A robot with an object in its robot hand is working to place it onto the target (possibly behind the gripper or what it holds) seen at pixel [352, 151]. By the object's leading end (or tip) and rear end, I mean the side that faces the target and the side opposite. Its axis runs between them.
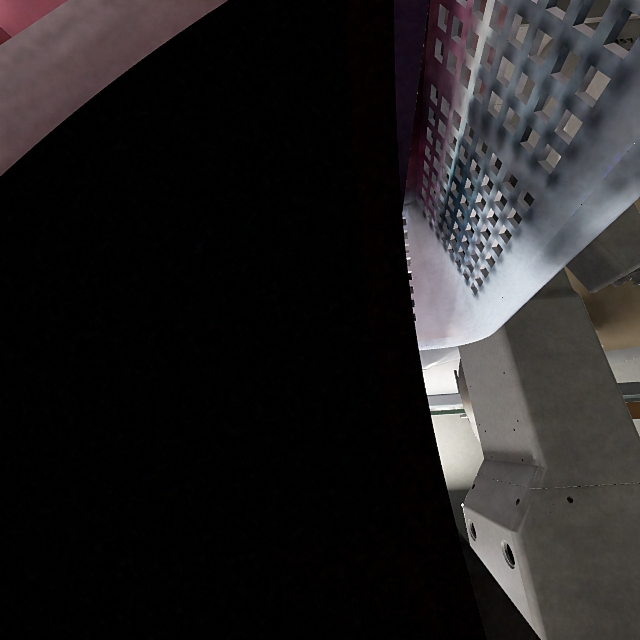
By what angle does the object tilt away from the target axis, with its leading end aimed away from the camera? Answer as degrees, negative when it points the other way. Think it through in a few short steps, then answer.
Leading end at (304, 357)
50 mm back along its center line: (310, 496)
If it were straight, that would be at (310, 494)
The difference has a component of 3.9 px towards the camera
At about 0.6 px/mm, that's 3.9 / 0.6 = 6.5 mm
Its rear end leans asin(6.5 / 50) = 7° that way, so its leading end points away from the camera
So: 7

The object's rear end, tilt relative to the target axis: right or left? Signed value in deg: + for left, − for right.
-1

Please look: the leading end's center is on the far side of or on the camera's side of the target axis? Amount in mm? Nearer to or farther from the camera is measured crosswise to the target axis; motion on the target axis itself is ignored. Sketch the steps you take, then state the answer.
Leading end at (304, 357), target at (352, 151)
Gap along the axis ≈ 90.6 mm
Pushed straight on, it lands at (298, 189)
Its miss has a component of 32.4 px away from the camera
Scale that way ≈ 1.66 px/mm
Offset = 32.4 / 1.66 = 19.5 mm
So: Far side, 19.5 mm

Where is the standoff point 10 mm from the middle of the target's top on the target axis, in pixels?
(354, 167)

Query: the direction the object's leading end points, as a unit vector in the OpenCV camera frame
[-0.06, -0.87, 0.48]
